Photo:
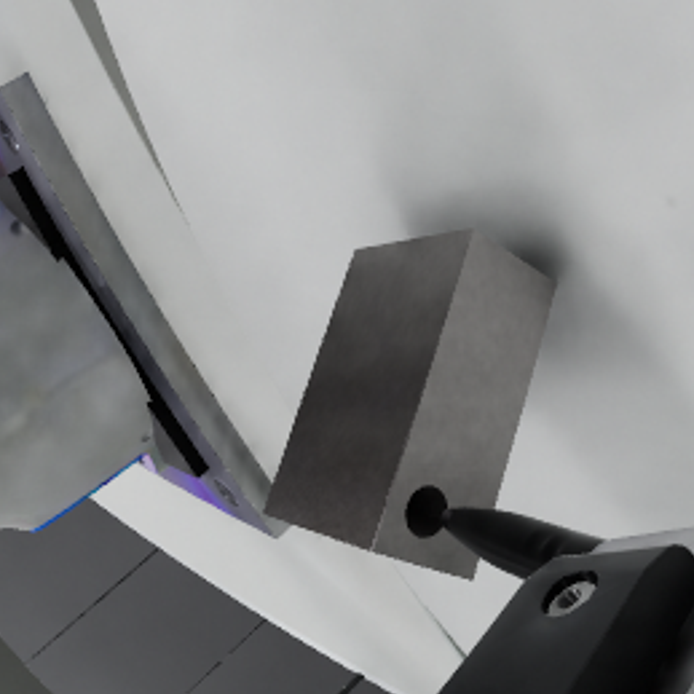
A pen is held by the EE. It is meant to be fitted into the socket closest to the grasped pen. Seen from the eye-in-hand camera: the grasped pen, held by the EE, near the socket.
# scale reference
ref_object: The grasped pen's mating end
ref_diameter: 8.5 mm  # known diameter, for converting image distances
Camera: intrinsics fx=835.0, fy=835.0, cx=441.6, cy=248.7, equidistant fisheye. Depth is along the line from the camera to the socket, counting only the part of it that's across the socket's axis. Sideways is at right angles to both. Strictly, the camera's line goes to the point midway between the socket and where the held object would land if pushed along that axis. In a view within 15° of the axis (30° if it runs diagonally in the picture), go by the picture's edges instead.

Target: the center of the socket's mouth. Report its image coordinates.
(426,511)
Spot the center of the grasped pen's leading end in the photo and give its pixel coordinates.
(449,518)
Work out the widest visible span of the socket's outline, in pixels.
53 px
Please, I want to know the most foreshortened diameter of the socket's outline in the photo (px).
42 px
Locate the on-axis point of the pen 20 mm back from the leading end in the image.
(501,538)
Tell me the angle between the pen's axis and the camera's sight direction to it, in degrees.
24 deg
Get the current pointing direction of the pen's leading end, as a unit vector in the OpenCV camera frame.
[-0.37, 0.15, 0.92]
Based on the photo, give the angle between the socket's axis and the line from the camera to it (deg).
39 deg
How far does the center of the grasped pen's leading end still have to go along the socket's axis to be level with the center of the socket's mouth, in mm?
8.5 mm
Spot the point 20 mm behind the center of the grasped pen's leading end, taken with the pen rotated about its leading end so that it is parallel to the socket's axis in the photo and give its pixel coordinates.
(534,536)
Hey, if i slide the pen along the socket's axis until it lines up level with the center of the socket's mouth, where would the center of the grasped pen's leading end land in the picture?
(418,511)
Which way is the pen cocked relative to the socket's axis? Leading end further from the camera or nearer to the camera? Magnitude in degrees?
Further, 17 deg
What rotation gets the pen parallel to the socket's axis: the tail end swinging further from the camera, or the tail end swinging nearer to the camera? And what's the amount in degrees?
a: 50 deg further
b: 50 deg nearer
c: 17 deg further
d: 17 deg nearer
c
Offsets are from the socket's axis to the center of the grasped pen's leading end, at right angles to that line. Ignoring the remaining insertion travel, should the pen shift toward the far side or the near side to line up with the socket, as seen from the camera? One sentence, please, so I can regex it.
It should shift toward the far side.
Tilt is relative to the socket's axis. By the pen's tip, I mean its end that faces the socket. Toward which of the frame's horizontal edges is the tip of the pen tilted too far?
Toward the top edge
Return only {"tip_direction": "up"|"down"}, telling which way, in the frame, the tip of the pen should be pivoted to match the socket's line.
{"tip_direction": "down"}
